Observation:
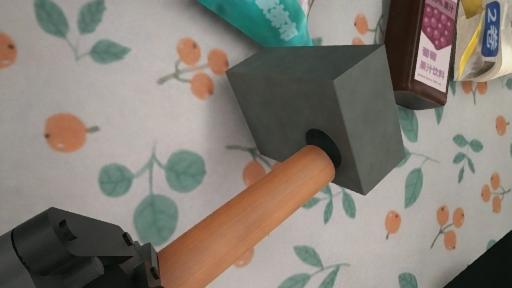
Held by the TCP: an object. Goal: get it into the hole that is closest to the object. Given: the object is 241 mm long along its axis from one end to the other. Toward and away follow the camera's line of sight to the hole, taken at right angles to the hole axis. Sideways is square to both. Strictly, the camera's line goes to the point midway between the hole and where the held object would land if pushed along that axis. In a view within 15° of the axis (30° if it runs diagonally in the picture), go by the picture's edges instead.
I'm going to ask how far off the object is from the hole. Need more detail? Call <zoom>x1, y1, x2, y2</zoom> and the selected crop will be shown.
<zoom>180, 78, 390, 288</zoom>
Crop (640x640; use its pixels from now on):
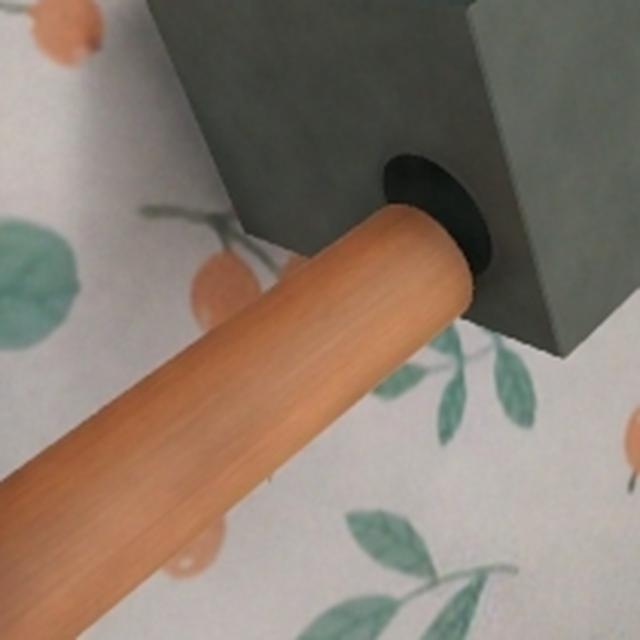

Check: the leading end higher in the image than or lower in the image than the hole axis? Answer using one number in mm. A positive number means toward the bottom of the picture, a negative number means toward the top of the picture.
5.0

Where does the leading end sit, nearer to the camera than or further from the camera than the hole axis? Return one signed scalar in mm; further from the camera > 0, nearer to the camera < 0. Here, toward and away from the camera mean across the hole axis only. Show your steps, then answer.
Leading end at (425, 258), hole at (436, 216)
Gap along the axis ≈ 2.8 mm
Pushed straight in, it lands at (435, 250)
Its miss has a component of 22.8 px further from the camera
Scale that way ≈ 2.6 px/mm
Offset = 22.8 / 2.6 = 8.8 mm
Final answer: 8.8

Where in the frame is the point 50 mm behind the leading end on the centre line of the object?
(237, 403)

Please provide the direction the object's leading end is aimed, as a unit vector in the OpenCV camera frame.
[0.76, -0.50, 0.42]

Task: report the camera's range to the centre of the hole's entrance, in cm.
21.2 cm
